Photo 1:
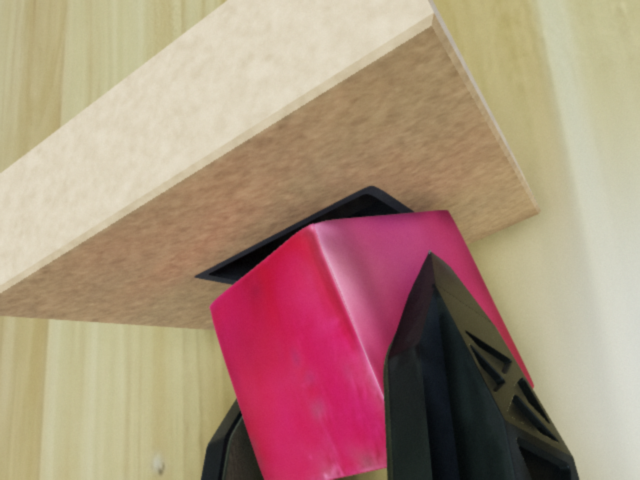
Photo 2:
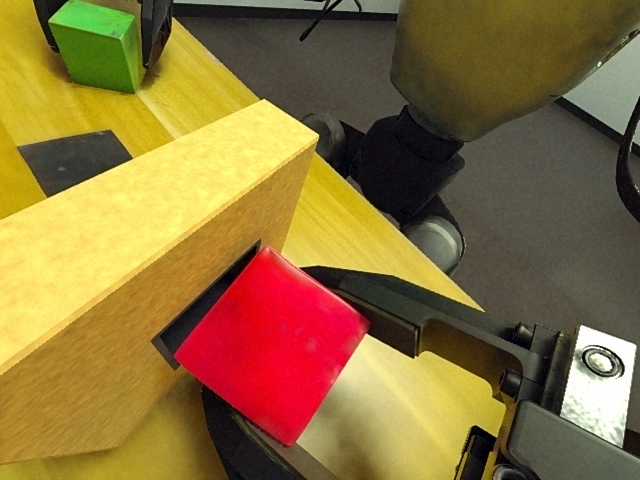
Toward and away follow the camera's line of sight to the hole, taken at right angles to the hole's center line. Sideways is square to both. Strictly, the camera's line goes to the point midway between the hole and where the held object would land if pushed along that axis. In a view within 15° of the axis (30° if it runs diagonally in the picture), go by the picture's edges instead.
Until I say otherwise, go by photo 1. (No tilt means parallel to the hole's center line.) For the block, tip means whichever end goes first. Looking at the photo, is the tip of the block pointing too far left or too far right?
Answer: It's pointing too far left.

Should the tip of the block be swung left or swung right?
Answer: It should be swung right.

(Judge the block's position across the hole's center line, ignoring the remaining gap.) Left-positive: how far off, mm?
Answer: 0.7 mm

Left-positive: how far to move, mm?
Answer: -0.7 mm

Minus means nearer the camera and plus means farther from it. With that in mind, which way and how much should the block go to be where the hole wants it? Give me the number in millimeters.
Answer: +10.0 mm

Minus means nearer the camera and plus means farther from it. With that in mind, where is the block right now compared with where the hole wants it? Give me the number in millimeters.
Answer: -10.0 mm

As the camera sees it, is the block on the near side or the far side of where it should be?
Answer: the near side

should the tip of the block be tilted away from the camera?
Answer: yes
